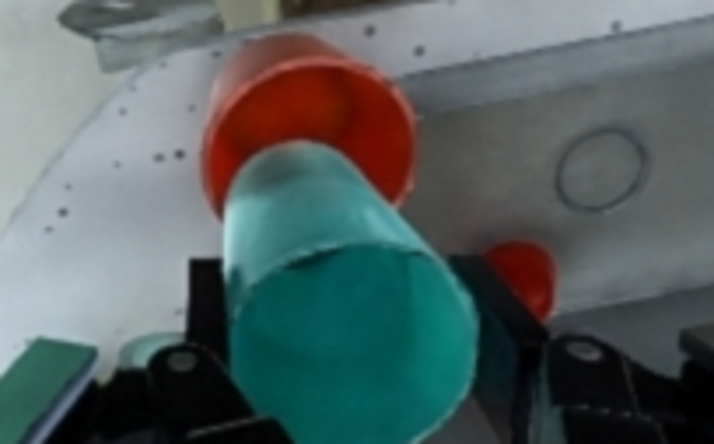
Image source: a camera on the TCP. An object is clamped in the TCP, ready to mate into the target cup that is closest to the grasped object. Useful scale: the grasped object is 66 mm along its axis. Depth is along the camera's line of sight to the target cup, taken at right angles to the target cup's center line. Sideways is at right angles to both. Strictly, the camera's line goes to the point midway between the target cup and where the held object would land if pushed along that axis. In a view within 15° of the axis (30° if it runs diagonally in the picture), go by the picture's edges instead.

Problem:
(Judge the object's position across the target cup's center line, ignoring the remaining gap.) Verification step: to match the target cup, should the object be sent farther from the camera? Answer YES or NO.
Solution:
NO

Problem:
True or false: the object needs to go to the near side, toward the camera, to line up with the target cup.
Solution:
True

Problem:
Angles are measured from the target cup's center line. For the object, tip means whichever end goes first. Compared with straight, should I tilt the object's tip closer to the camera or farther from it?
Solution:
Closer to the camera.

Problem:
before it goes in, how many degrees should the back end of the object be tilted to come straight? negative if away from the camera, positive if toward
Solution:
-5°

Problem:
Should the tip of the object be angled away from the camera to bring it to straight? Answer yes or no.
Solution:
no

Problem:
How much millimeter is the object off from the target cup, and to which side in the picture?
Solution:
8.3 mm to the left
